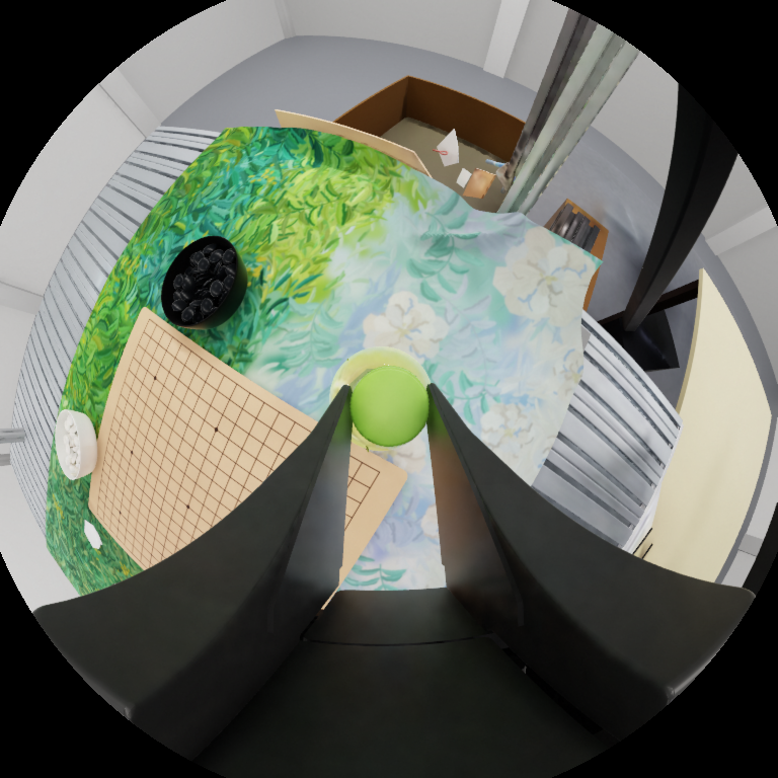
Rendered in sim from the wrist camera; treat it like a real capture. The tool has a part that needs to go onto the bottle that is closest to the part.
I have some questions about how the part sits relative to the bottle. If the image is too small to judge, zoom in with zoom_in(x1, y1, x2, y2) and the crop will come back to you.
zoom_in(320, 330, 460, 470)
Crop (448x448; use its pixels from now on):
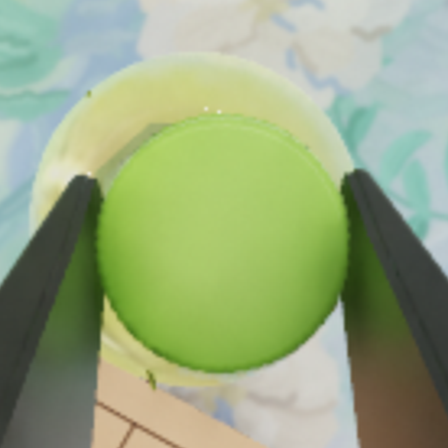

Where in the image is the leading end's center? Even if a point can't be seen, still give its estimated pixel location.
[222, 237]

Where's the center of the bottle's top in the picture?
[183, 214]

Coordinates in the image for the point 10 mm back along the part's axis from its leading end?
[223, 243]

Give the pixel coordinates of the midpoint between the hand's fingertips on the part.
[212, 189]

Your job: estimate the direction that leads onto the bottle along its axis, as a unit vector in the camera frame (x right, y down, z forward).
[0.00, 0.05, 1.00]

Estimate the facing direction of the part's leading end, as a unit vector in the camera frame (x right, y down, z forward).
[-0.01, -0.02, 1.00]

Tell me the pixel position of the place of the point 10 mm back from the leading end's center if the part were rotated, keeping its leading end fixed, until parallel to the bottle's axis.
[222, 237]

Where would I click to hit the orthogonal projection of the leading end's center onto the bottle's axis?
[182, 214]

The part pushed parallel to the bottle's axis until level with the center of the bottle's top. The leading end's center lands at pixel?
[222, 236]

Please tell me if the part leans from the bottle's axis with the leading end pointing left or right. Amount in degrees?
0°

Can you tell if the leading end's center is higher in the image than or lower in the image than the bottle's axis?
Lower

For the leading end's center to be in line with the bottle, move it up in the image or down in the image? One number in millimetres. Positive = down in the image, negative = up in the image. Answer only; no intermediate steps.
-3.1

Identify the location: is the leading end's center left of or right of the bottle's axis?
Right

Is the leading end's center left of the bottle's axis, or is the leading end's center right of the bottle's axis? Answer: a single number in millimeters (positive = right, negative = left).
5.4

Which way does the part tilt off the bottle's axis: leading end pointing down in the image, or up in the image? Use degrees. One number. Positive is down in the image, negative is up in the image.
-4
